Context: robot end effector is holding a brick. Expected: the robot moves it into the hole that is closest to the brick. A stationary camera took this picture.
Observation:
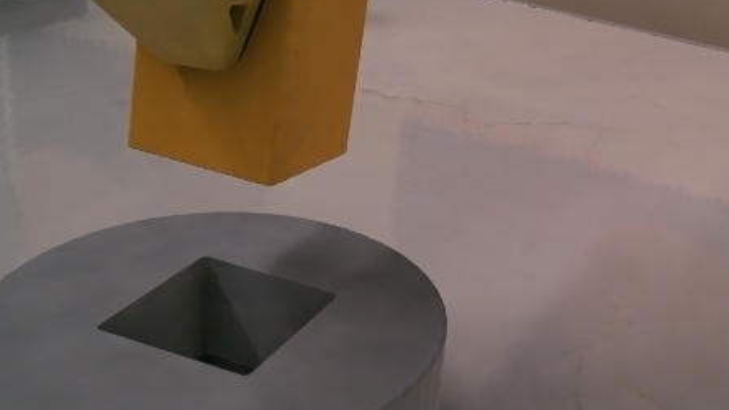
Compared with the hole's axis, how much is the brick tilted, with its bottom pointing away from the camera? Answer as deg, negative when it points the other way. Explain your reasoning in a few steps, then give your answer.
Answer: Bottom at [243, 149]
20 mm back along its center line: [253, 56]
If it were straight, that would be at [244, 58]
The difference has a component of 3.1 px further from the camera
At about 1.58 px/mm, that's 3.1 / 1.58 = 2.0 mm
Its back end leans asin(2.0 / 20) = 6° that way, so its bottom points nearer to the camera
Final answer: -6
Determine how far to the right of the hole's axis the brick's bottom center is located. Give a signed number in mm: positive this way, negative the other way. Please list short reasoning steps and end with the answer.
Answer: Bottom at [243, 149], hole at [223, 310]
Gap along the axis ≈ 29.1 mm
Pushed straight in, it lands at [241, 270]
Its miss has a component of 17.1 px to the right
Scale that way ≈ 5.05 px/mm
Offset = 17.1 / 5.05 = 3.4 mm
Final answer: 3.4
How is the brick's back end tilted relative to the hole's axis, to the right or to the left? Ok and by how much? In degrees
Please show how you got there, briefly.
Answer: Bottom at [243, 149]
20 mm back along its center line: [253, 56]
If it were straight, that would be at [244, 58]
The difference has a component of 9.2 px to the right
At about 5.28 px/mm, that's 9.2 / 5.28 = 1.7 mm
Its back end leans asin(1.7 / 20) = 5° that way, so its bottom points to the left
Final answer: right, 5°
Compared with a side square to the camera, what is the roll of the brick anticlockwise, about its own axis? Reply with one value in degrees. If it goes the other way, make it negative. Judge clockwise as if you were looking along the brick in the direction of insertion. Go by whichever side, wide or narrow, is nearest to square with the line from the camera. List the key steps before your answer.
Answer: Across its bottom, its midline runs from [175, 130] to [312, 168]
Square to the camera, that would run from [160, 141] to [322, 157]
So it's rolled about 30° clockwise
Final answer: -30
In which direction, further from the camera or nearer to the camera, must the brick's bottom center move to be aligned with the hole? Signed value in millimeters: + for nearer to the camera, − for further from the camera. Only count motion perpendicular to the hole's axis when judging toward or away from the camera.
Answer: 16.0
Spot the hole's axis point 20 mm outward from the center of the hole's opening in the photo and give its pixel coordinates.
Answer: [224, 224]
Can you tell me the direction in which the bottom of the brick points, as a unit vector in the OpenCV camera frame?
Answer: [-0.21, 0.94, 0.26]
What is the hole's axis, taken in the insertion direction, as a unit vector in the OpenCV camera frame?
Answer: [-0.16, 0.91, 0.38]
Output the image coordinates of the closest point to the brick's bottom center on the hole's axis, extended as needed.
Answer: [224, 182]
